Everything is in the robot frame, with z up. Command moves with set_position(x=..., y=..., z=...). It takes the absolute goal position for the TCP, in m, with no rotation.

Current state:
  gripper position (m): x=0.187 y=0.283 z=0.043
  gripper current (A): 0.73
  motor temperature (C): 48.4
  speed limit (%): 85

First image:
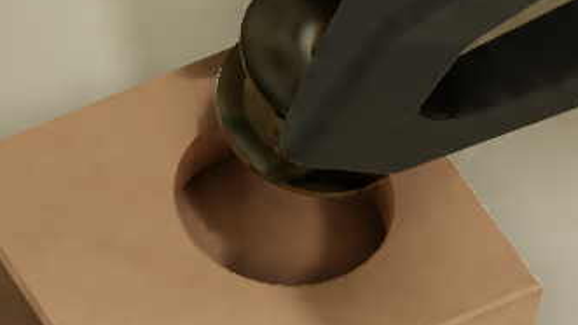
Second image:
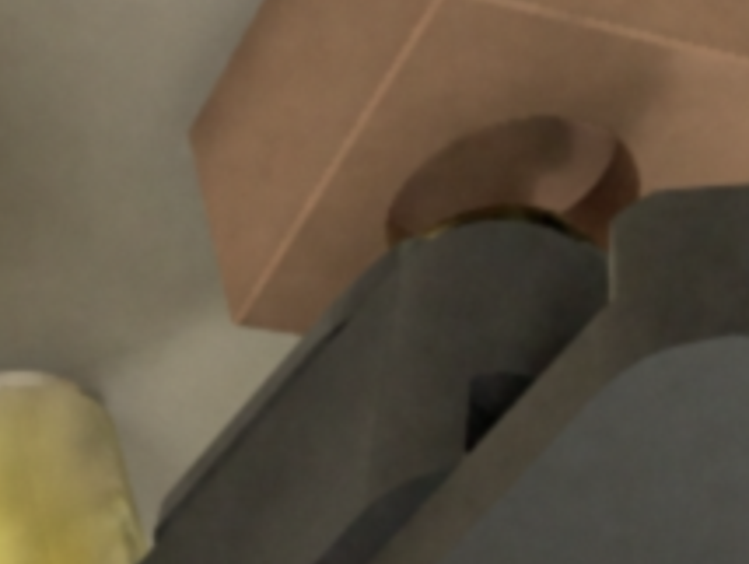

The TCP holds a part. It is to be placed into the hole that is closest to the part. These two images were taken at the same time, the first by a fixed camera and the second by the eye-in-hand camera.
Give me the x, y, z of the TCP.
x=0.187 y=0.283 z=0.043
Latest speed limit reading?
85%
